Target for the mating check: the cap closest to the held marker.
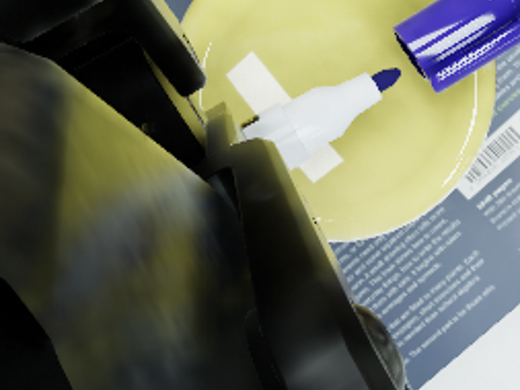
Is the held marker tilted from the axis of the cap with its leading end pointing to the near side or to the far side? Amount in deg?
Far side, 8.9°

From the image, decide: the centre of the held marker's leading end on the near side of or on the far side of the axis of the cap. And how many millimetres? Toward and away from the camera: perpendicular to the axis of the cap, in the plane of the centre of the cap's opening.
Hard to tell from this view: probably between 18.0 mm to the near side and 3.0 mm to the far side. I'd look again from closer, or from another side.
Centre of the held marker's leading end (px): (401, 70)
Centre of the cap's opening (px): (409, 54)
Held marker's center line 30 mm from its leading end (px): (289, 133)
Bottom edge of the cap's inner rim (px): (425, 78)
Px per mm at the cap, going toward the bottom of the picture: 4.2
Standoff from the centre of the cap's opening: 4.0 mm
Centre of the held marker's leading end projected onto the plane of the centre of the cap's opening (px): (416, 61)
